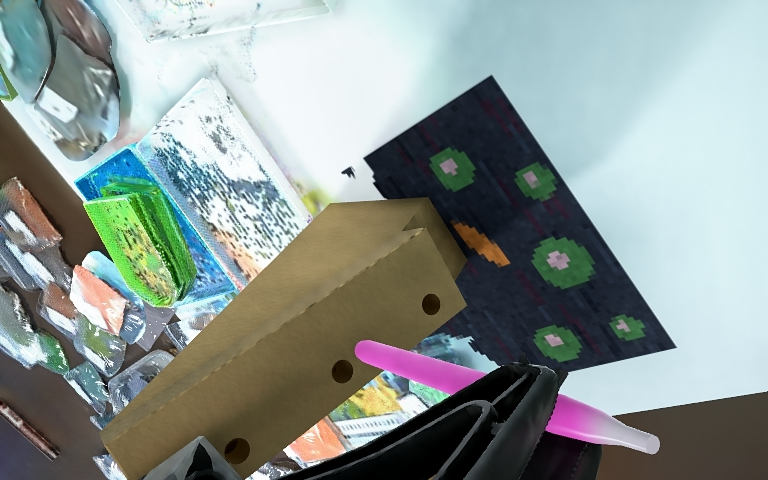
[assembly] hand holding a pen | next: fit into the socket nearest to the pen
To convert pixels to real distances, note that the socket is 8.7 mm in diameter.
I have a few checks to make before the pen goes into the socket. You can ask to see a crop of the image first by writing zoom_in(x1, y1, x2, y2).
zoom_in(260, 250, 430, 420)
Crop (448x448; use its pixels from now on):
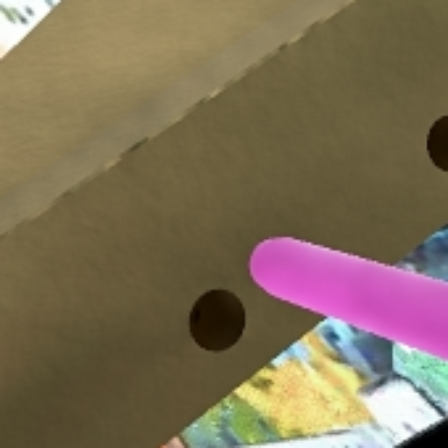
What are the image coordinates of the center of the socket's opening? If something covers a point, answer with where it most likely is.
(217, 320)
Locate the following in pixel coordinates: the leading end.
(272, 263)
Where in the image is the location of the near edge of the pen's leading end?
(248, 258)
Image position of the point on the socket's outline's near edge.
(189, 314)
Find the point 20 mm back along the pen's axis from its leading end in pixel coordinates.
(336, 284)
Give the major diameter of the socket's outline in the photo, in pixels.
64 px
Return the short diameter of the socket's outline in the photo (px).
56 px
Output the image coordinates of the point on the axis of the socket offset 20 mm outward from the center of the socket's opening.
(280, 336)
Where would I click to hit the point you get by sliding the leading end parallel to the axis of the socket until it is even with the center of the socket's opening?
(174, 246)
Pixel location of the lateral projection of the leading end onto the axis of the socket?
(320, 346)
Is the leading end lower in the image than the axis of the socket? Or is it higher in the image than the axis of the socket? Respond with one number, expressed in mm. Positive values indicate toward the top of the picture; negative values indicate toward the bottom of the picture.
8.6
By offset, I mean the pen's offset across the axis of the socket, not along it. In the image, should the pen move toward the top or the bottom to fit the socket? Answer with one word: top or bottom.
bottom
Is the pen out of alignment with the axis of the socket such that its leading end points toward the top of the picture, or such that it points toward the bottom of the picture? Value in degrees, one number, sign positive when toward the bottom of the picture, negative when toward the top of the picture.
-3
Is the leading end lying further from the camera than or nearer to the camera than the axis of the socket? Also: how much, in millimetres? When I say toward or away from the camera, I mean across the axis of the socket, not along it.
Nearer, 8.9 mm
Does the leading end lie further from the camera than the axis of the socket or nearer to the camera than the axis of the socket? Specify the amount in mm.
Nearer, 8.9 mm
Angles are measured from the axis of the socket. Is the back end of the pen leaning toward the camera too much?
Yes
